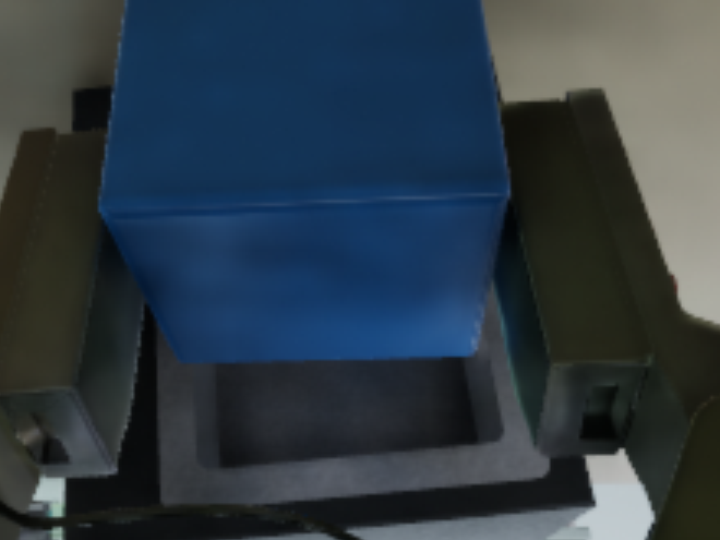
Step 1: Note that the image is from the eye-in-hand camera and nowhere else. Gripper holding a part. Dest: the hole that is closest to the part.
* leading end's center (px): (321, 234)
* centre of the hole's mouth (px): (333, 311)
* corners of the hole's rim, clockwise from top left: (185, 201), (453, 170), (506, 441), (196, 471)
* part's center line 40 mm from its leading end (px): (304, 90)
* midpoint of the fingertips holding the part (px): (308, 138)
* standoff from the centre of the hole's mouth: 5.9 mm
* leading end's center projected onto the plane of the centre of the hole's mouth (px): (322, 247)

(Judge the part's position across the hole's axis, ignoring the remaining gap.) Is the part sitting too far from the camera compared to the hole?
Yes

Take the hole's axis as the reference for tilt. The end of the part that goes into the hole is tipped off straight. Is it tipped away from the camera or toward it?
toward

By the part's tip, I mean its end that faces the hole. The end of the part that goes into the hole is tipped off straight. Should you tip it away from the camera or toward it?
away

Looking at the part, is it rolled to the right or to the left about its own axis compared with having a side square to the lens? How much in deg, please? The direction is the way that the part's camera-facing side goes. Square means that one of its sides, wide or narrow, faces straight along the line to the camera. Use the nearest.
left, 5 deg

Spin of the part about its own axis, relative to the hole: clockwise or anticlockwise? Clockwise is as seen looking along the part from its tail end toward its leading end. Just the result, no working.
clockwise

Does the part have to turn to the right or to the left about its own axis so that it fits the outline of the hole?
right
